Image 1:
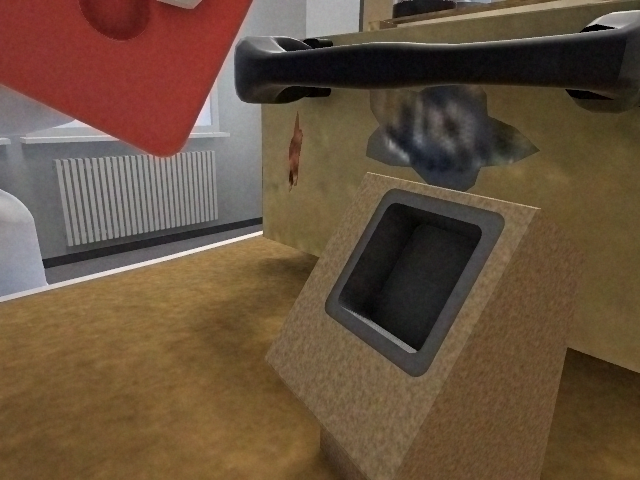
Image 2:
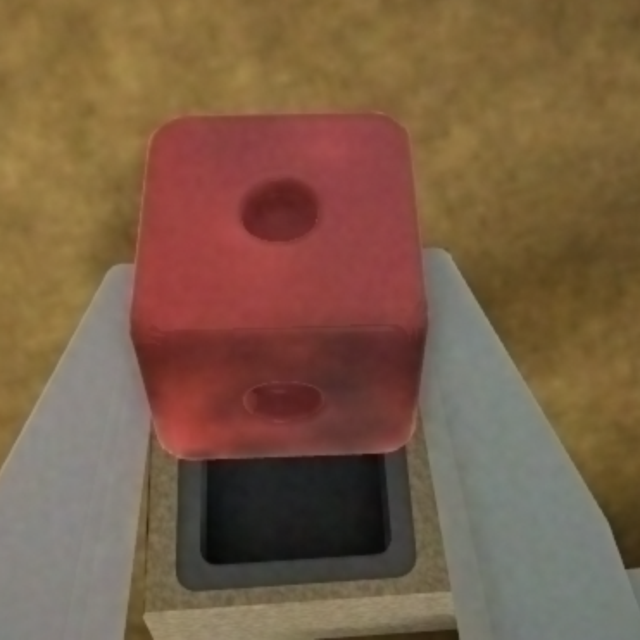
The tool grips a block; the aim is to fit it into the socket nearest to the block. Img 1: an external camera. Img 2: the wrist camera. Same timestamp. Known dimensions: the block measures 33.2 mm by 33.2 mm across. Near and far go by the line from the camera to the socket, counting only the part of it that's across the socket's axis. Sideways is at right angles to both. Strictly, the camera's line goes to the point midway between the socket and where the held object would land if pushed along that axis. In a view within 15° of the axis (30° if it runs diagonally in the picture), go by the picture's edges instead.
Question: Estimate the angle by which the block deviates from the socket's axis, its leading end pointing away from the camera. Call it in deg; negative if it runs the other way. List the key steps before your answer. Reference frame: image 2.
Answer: If it were straight, the block would be seen about 26° from end-on
It's seen about 30° from end-on
Its back end leans 30 - 26 = 4° further from the camera, so its leading end points nearer to the camera
Answer: -4
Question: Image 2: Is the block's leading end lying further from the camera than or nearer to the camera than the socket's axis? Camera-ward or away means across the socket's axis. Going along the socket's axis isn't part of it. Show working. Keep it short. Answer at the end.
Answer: Image 2: leading end at (287, 352), socket at (293, 465)
Image 1: leading end at (194, 74), socket at (402, 269)
Let g be the gap along the axis, d the offset away from image 2's camera, and s the offset to the right in image 2
s ≈ -0.4 mm
In image 2 it looks 15.2 mm out along the axis: 0.34 g + 0.94 d = 15.2
In image 1 it looks 51.2 mm out along the axis: 0.69 g - 0.06 d + 0.72 s = 51.2
Solving: g = 73.7 mm, d = -10.5 mm
Answer: nearer
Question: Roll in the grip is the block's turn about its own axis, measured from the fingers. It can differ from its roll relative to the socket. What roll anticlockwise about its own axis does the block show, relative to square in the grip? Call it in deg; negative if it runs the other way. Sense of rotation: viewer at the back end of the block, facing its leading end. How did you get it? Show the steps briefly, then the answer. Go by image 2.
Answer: Across its leading end, its midline runs from (171, 355) to (402, 348)
Square in the fingers, that would run from (171, 358) to (402, 346)
So it's rolled about 2° clockwise
Answer: -2
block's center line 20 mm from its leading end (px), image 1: (81, 4)
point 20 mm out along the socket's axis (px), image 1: (355, 240)
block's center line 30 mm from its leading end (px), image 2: (280, 223)
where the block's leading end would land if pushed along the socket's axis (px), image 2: (292, 517)
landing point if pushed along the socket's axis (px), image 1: (420, 237)
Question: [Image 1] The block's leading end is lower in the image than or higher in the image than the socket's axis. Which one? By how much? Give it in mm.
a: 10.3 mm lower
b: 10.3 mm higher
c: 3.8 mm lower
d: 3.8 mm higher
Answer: b
